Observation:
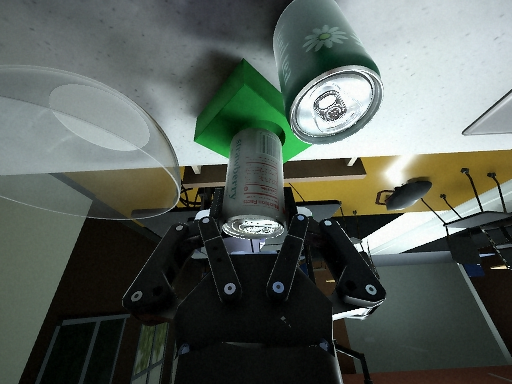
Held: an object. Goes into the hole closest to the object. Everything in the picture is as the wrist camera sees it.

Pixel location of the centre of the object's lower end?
(256, 142)

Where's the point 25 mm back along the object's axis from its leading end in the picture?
(255, 159)

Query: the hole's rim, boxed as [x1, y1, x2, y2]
[234, 120, 285, 157]

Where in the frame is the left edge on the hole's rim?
(235, 142)

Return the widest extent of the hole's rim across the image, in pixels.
51

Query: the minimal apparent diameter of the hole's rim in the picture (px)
37

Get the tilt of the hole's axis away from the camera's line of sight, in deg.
45.9

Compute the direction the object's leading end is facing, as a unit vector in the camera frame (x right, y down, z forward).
[0.03, -0.86, 0.51]

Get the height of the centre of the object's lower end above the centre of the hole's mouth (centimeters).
0.36

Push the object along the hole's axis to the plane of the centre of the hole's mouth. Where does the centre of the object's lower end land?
(256, 140)

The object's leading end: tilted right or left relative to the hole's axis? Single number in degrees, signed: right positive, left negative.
4.2

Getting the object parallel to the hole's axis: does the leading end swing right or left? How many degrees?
4.2 degrees left

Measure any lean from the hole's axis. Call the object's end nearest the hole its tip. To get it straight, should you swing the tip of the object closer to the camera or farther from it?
closer

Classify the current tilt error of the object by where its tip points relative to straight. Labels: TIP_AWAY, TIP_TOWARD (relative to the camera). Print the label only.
TIP_AWAY

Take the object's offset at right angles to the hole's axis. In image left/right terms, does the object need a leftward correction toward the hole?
No
